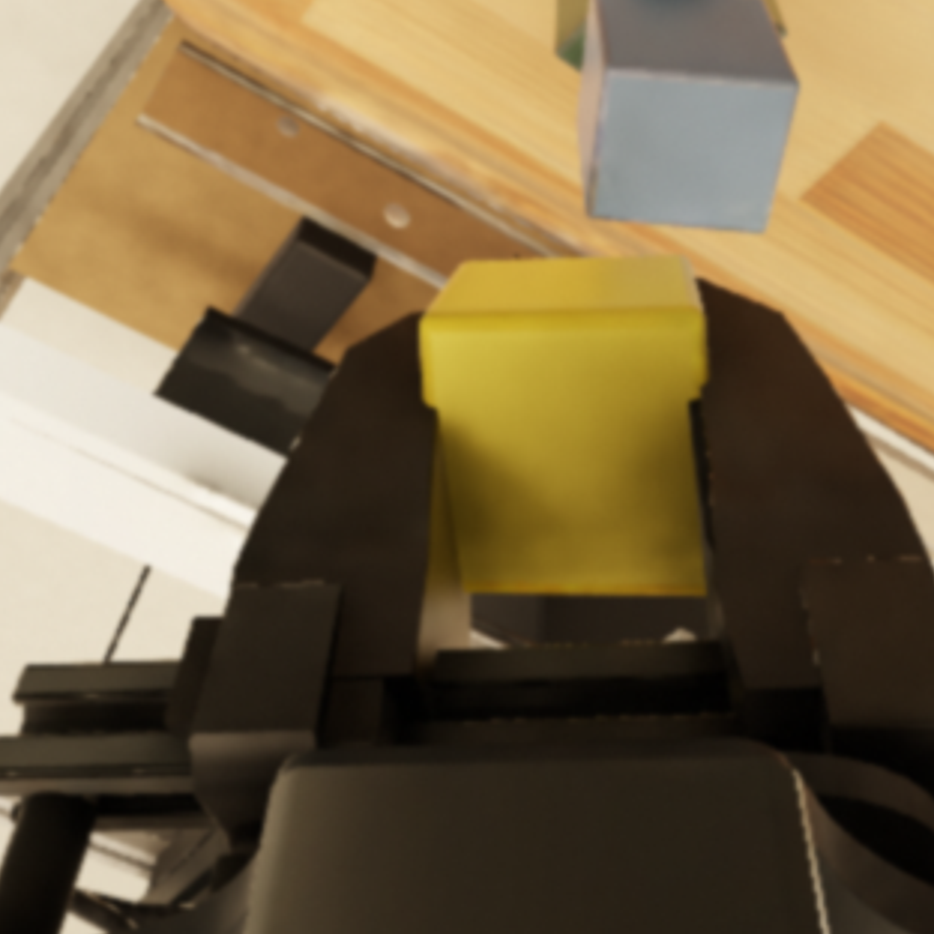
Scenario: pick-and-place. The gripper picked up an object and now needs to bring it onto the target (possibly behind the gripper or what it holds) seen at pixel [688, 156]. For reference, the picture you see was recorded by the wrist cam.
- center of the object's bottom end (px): (579, 371)
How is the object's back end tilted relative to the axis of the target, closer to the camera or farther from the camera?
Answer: closer
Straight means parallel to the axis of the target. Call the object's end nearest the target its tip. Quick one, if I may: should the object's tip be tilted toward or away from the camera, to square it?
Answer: Toward
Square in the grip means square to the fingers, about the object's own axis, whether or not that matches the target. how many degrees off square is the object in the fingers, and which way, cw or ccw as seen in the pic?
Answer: 2.5° cw
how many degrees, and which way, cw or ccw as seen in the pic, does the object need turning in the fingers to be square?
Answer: 2.5° ccw
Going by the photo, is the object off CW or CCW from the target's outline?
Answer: It's off 9.9° CCW.
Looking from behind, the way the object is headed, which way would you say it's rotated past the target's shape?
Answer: Counterclockwise.
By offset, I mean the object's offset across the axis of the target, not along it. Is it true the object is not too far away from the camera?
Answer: No
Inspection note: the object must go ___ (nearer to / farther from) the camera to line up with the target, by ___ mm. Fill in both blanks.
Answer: Nearer to, 3 mm
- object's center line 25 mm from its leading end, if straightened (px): (578, 542)
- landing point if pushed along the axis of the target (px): (581, 175)
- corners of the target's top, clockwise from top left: (603, 66), (803, 83), (766, 238), (583, 222)
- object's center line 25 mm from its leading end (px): (564, 442)
